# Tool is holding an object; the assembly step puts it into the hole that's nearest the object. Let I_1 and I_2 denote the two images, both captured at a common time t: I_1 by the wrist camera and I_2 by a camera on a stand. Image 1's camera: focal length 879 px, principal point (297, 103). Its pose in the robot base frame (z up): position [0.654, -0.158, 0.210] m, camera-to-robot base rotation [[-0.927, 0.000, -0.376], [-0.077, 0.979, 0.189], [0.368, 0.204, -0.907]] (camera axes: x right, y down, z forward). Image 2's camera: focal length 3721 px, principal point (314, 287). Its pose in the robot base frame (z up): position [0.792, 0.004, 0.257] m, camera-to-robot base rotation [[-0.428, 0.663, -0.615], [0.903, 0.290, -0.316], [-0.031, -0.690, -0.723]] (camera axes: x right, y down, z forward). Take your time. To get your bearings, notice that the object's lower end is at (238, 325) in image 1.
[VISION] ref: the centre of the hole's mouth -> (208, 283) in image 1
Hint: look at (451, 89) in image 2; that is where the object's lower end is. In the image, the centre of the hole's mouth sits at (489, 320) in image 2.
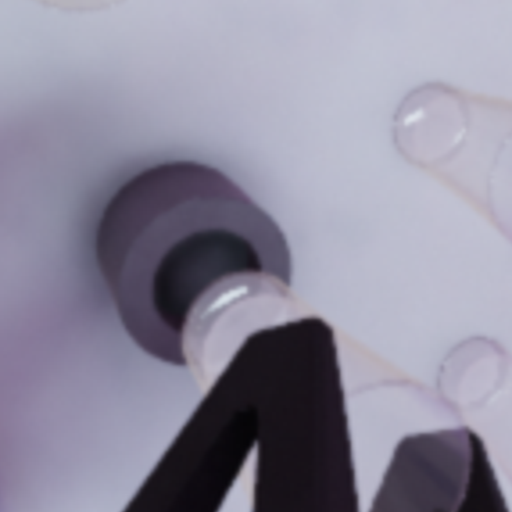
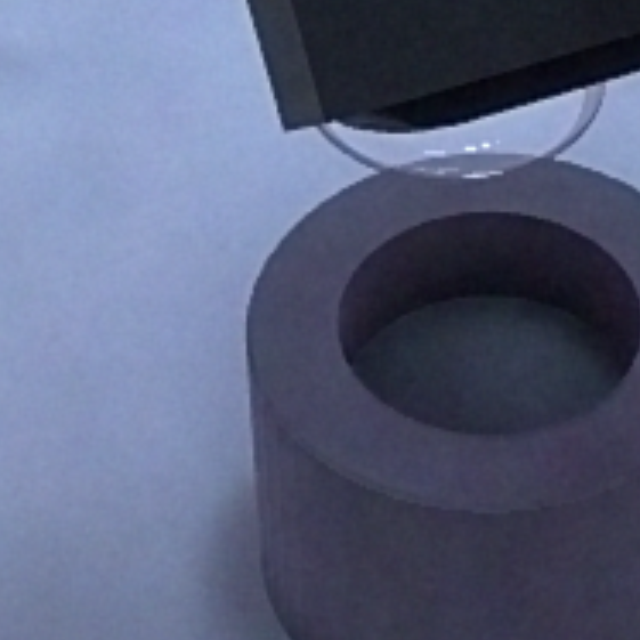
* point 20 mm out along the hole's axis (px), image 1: (235, 321)
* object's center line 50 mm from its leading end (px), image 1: (357, 472)
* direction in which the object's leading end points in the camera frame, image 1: [-0.40, -0.20, 0.89]
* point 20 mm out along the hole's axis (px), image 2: (490, 147)
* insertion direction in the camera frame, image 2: [0.03, 0.69, 0.72]
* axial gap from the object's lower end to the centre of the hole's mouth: 26.9 mm
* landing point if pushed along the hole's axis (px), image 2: (453, 325)
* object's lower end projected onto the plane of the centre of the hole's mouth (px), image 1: (201, 273)

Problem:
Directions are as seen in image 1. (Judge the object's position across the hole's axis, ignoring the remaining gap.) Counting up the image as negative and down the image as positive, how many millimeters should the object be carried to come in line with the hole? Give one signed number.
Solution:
+2.7 mm

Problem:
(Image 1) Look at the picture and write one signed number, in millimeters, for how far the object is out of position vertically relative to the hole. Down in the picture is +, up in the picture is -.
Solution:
-2.7 mm

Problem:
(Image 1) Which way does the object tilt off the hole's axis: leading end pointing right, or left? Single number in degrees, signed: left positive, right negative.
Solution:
2.3

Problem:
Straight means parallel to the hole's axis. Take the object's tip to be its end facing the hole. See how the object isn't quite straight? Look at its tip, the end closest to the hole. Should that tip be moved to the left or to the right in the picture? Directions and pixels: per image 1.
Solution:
Right
